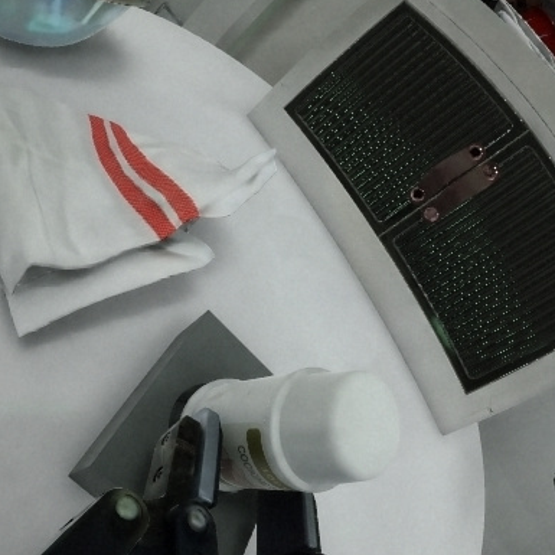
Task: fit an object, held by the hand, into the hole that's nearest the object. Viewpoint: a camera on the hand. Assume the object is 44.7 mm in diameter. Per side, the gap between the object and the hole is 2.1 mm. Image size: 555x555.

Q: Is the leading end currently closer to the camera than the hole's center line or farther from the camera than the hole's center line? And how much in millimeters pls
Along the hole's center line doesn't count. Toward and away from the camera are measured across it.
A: Closer, 3.6 mm
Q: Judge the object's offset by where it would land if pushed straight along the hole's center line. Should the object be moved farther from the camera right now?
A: Yes
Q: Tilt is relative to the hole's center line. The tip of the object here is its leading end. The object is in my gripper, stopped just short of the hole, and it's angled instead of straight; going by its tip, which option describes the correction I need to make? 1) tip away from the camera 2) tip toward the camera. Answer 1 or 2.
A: 2
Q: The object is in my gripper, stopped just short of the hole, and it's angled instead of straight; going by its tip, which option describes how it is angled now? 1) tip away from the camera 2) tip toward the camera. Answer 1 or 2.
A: 1
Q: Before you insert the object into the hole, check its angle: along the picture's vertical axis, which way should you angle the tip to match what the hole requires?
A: Down
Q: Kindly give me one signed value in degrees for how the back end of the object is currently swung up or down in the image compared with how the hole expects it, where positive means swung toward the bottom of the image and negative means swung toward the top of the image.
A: +10°
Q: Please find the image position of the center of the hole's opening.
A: (219, 437)
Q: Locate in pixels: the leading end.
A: (228, 435)
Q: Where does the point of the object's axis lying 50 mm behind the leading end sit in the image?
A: (319, 427)
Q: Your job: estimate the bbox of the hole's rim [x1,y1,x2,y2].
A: [168, 383, 262, 494]
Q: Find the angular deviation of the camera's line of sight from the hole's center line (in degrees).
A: 40 deg
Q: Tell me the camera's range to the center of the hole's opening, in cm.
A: 16.5 cm
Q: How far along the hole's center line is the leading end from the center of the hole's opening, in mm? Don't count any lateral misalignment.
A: 9.9 mm
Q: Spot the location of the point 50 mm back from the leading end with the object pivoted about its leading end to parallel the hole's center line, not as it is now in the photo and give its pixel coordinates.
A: (327, 392)
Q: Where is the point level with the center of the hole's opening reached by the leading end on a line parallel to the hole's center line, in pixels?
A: (213, 441)
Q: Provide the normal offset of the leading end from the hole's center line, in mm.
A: 3.6 mm
